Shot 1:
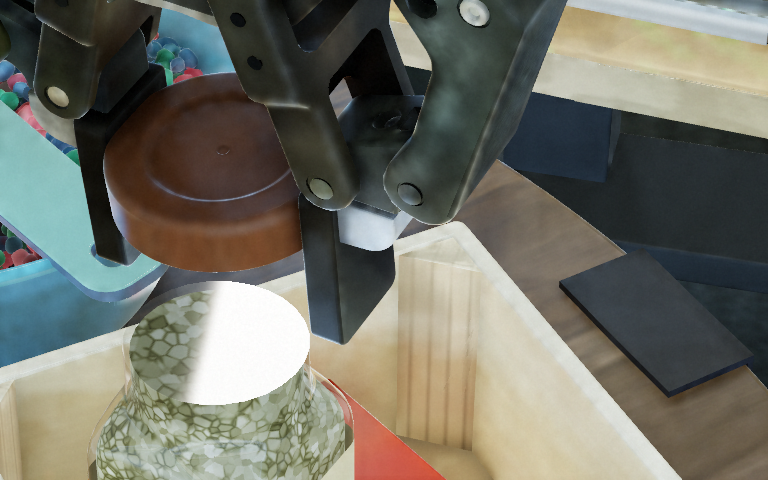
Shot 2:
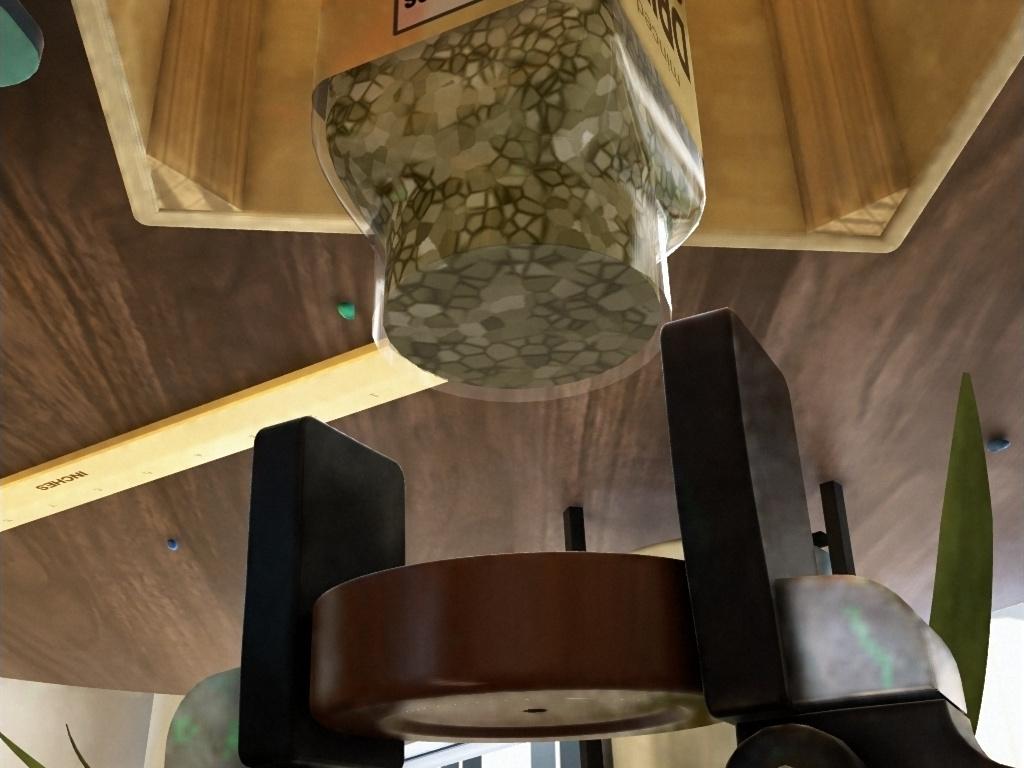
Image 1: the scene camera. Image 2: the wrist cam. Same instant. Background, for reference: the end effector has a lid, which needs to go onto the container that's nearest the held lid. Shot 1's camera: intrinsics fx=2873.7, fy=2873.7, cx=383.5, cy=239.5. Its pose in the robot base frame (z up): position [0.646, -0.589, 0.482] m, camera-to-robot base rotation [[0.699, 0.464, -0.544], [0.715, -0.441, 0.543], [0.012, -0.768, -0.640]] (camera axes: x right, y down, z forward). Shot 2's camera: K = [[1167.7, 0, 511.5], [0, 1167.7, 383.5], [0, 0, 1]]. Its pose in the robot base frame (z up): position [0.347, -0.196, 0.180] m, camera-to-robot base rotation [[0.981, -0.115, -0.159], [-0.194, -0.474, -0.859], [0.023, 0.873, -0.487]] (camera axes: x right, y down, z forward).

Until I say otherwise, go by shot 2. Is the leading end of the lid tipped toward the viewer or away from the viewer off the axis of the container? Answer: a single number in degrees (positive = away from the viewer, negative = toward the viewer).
-6
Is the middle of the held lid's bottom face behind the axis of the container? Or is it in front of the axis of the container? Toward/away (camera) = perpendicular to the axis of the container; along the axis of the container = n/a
In front
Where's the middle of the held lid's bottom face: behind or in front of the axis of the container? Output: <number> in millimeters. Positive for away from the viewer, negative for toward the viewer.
-4.0
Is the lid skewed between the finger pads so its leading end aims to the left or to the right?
Right
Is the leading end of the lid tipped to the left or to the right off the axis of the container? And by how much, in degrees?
0°
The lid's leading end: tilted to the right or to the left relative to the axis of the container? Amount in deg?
0°
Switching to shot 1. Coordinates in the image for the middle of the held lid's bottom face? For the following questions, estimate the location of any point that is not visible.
(229, 192)
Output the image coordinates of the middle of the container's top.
(216, 340)
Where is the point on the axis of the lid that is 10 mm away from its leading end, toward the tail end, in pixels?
(223, 152)
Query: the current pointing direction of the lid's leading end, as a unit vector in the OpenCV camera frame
[0.08, 0.73, 0.68]
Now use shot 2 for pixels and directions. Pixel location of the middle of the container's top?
(521, 332)
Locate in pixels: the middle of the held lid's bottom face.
(531, 604)
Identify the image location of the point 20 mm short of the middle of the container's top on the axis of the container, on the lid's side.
(526, 482)
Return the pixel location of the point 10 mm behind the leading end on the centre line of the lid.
(535, 703)
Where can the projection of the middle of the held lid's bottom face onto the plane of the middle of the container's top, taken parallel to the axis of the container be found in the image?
(522, 314)
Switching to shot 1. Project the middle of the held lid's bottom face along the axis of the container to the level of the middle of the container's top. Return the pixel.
(233, 333)
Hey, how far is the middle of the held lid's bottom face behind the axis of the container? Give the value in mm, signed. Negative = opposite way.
1.9
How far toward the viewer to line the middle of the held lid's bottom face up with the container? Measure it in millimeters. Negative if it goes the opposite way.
1.9
